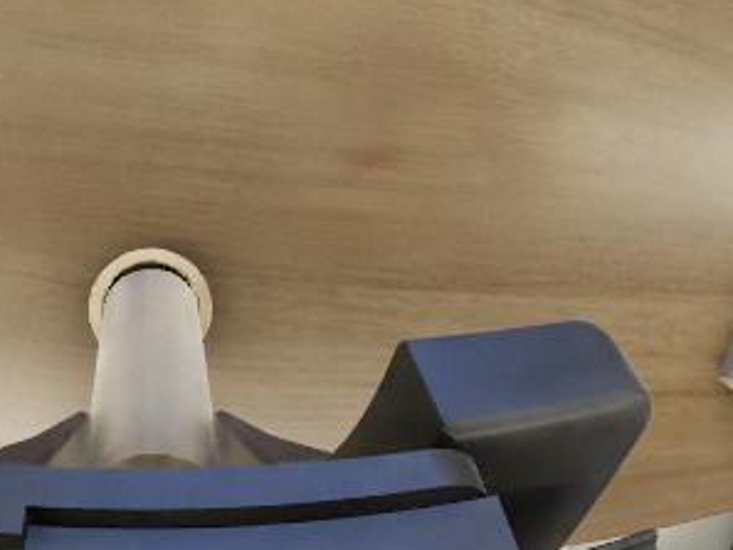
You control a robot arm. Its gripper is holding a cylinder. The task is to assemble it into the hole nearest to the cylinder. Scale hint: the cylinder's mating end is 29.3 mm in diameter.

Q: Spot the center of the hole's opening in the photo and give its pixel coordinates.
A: (150, 309)
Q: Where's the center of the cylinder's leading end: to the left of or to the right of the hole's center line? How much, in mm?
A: Left, 0.1 mm
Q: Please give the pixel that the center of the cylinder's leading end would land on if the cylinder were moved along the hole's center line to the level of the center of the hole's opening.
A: (150, 309)
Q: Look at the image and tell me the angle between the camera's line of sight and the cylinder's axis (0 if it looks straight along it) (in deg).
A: 28 deg
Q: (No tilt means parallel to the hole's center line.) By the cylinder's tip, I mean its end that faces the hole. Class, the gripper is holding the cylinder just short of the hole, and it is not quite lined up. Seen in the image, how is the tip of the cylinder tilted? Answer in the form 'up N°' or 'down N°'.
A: up 26°
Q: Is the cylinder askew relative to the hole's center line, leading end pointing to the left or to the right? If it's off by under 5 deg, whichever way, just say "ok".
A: ok
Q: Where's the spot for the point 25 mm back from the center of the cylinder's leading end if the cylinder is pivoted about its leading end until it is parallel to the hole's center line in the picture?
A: (152, 312)
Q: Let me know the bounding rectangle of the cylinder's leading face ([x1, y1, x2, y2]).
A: [104, 268, 197, 349]
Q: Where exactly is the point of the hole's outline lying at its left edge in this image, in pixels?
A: (100, 308)
